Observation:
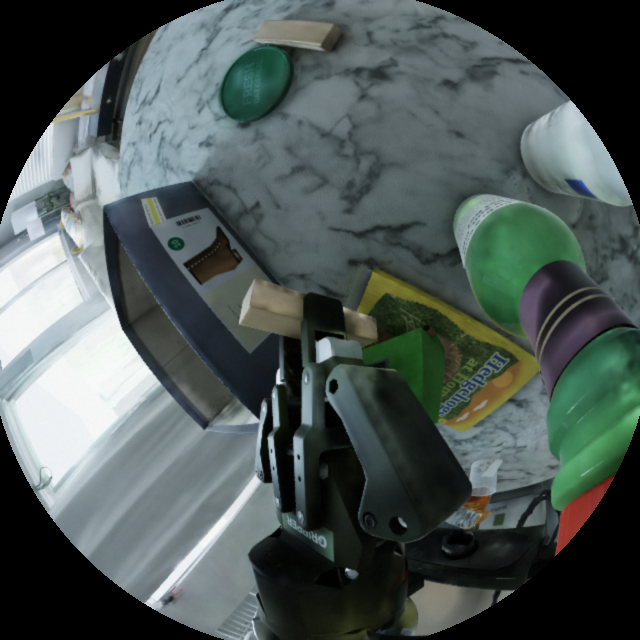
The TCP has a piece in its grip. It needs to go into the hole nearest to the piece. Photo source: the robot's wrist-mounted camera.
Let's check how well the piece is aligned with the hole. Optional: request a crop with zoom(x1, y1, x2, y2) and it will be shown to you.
zoom(180, 170, 500, 490)
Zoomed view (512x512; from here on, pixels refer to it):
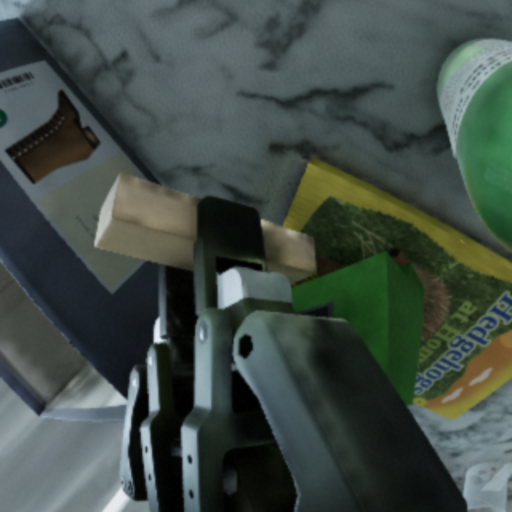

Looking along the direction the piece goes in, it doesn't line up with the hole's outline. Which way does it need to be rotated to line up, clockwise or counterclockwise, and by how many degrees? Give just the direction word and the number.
counterclockwise 6.1

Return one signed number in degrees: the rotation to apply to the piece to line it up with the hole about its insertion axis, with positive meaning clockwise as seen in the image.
-6.1

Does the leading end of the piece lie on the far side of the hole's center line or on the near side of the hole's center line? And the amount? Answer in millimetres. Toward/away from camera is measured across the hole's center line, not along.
11.4 mm to the near side

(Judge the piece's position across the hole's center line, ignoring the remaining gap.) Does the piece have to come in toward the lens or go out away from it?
out

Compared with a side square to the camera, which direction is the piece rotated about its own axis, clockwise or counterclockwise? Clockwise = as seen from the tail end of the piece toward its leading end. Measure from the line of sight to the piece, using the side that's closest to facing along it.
counterclockwise

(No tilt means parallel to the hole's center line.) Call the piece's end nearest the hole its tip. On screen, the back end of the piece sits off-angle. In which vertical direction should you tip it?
Up

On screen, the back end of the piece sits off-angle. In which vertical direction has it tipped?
Down
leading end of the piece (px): x=294, y=264
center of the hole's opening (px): x=301, y=330
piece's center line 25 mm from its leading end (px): x=241, y=251
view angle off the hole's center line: 48.6°
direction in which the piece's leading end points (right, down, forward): [0.87, 0.23, 0.44]
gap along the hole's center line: 34.6 mm
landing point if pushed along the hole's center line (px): x=342, y=306
